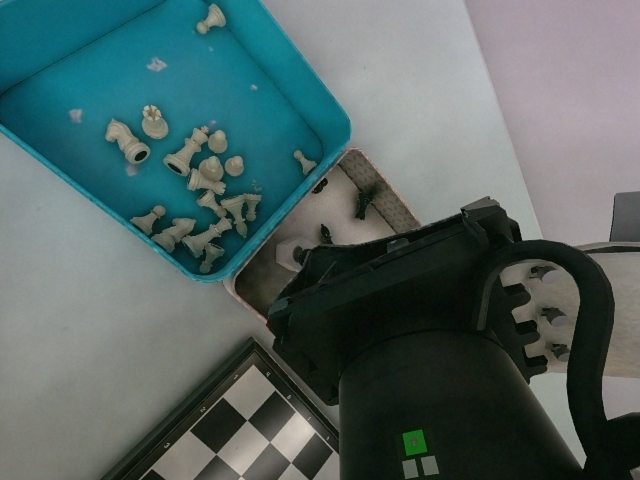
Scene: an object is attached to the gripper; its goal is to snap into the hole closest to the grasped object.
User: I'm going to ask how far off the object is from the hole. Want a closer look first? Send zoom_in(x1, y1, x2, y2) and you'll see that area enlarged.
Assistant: zoom_in(270, 200, 370, 300)
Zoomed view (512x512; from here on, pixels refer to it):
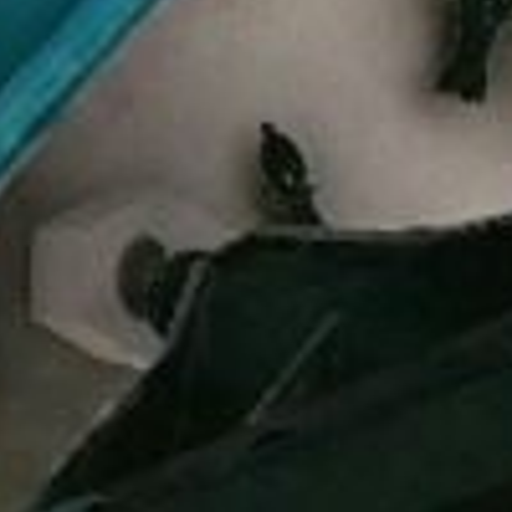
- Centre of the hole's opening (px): (161, 277)
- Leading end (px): (189, 299)
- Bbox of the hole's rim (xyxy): [115, 228, 205, 325]
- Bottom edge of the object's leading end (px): (186, 350)
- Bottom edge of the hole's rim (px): (158, 326)
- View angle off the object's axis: 27°
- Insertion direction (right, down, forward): [-0.45, 0.03, 0.89]
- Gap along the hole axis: 22.8 mm
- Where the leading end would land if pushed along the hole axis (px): (135, 295)
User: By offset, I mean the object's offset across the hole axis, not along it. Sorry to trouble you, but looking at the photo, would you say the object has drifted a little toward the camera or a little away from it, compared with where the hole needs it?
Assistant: toward
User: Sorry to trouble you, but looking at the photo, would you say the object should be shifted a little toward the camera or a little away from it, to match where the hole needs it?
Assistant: away
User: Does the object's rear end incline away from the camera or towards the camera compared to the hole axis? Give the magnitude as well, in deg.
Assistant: Hard to tell from this view: somewhere between 2° towards and 32° away. A closer look or another angle would help.
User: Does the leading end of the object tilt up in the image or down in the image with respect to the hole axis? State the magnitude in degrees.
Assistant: Unclear from this view: probably between 13° up and 21° down. I'd look again from closer, or from another side.
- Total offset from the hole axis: 5.7 mm
